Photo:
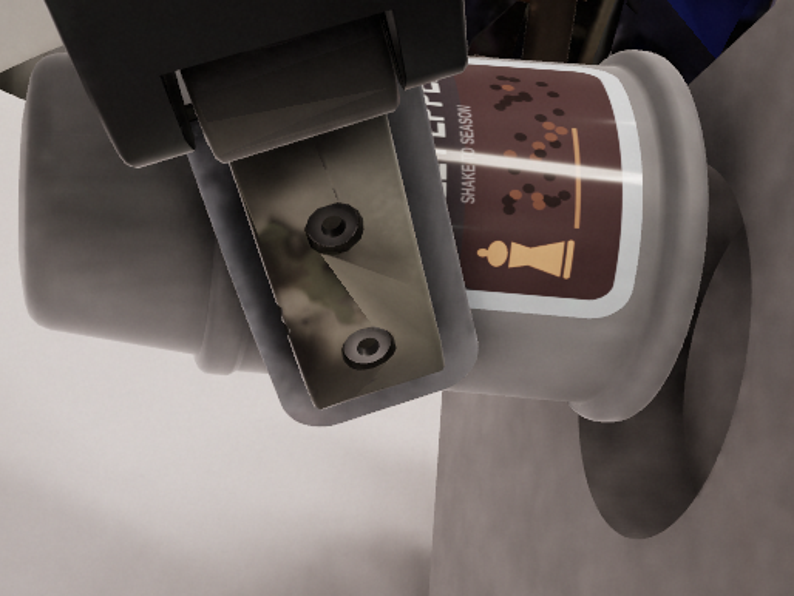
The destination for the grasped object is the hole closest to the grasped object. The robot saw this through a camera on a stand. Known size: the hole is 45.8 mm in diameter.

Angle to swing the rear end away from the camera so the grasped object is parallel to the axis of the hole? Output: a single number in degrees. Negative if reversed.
0
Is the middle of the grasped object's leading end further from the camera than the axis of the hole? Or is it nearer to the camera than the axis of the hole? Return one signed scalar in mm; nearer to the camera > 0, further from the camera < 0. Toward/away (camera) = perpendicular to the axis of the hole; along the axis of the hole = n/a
-6.0
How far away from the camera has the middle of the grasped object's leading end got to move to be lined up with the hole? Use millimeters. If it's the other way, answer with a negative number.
-6.0
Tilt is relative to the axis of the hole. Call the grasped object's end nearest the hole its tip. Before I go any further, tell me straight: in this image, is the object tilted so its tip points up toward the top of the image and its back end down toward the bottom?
Yes
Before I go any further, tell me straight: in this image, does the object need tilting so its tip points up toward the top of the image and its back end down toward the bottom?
No
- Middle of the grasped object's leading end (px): [629, 240]
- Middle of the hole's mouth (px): [653, 350]
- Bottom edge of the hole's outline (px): [618, 533]
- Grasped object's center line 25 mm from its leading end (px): [433, 225]
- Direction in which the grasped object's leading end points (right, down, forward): [0.96, 0.03, 0.29]
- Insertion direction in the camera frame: [0.94, 0.12, 0.31]
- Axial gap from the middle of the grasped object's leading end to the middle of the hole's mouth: 3.2 mm
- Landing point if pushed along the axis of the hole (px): [652, 245]
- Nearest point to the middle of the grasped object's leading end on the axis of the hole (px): [629, 347]
